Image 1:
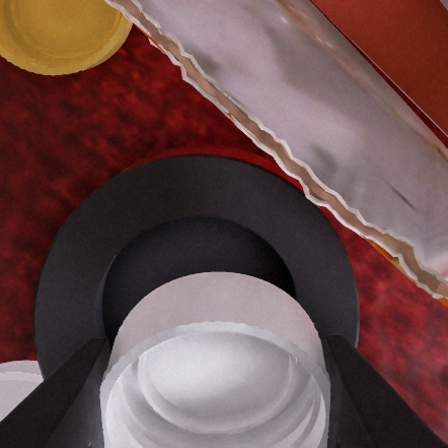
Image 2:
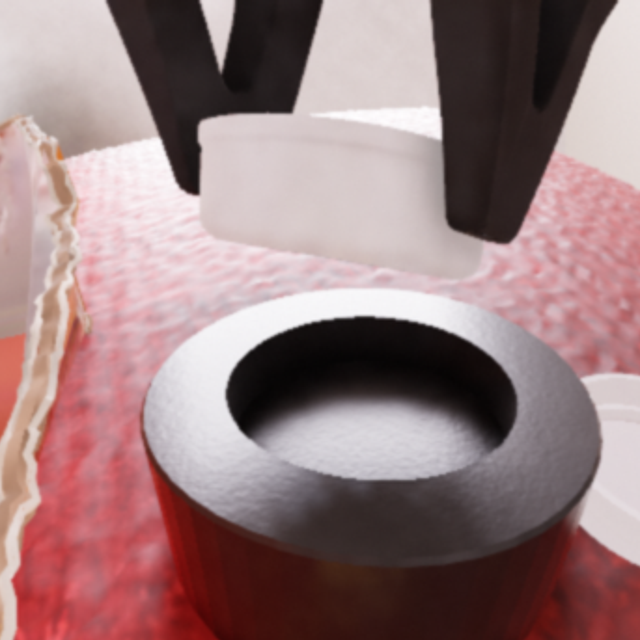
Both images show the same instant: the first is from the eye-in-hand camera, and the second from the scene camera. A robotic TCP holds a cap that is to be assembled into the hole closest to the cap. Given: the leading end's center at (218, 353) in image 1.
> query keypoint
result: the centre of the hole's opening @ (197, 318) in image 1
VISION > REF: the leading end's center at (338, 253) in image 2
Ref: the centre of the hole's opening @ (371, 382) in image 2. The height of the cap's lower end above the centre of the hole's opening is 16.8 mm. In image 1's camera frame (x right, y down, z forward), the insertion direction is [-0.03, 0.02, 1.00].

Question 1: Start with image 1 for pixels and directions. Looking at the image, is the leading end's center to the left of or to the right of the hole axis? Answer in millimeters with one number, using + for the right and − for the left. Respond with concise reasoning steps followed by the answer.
Leading end at (218, 353), hole at (197, 318)
Gap along the axis ≈ 16.8 mm
Pushed straight in, it lands at (220, 320)
Its miss has a component of 23.3 px to the right
Scale that way ≈ 5.34 px/mm
Offset = 23.3 / 5.34 = 4.4 mm
So: 4.4

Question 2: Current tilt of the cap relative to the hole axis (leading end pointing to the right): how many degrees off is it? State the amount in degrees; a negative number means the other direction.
-2

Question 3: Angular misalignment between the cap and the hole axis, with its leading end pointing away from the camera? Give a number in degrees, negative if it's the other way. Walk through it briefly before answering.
If it were straight, the cap would be seen about 20° from end-on
It's seen about 41° from end-on
Its tail end leans 41 - 20 = 21° further from the camera, so its leading end points nearer to the camera
So: -21
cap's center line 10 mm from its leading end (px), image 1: (216, 401)
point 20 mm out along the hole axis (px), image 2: (367, 235)
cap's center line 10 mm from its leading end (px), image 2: (346, 172)
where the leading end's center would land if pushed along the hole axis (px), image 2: (345, 371)
